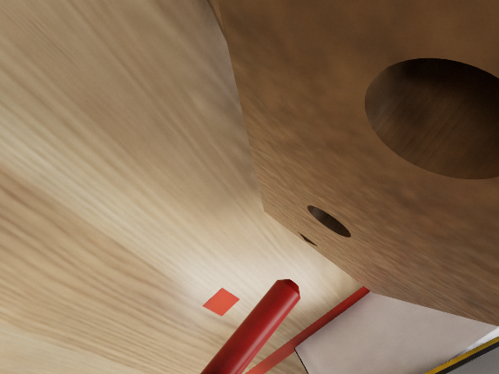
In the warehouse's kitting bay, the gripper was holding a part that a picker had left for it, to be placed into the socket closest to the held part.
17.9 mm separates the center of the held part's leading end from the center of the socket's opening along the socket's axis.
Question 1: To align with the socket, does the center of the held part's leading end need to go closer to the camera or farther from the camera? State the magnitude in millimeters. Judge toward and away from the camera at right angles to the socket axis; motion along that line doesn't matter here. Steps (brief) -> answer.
Leading end at (293, 283), socket at (328, 221)
Gap along the axis ≈ 17.9 mm
Pushed straight in, it lands at (333, 231)
Its miss has a component of 5.1 px farther from the camera
Scale that way ≈ 0.84 px/mm
Offset = 5.1 / 0.84 = 6.1 mm
So: 6.1 mm closer
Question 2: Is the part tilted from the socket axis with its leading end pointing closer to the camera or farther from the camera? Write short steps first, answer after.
If it were straight, the part would be seen about 91° from end-on
It's seen about 77° from end-on
Its rear end leans 91 - 77 = 14° closer to the camera, so its leading end points farther from the camera
So: farther
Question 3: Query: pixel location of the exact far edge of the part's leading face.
(291, 285)
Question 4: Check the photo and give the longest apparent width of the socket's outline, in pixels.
53
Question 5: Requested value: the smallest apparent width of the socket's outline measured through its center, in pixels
12
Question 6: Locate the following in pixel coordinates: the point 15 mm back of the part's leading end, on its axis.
(258, 326)
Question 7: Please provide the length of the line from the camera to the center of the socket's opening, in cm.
7.7 cm
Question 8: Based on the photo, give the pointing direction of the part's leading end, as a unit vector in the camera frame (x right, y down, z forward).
[0.65, -0.73, 0.21]
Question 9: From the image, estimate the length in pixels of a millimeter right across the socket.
4.0
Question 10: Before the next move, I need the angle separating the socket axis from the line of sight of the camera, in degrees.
77
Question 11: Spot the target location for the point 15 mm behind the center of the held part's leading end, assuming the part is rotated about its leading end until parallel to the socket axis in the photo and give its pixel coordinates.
(259, 326)
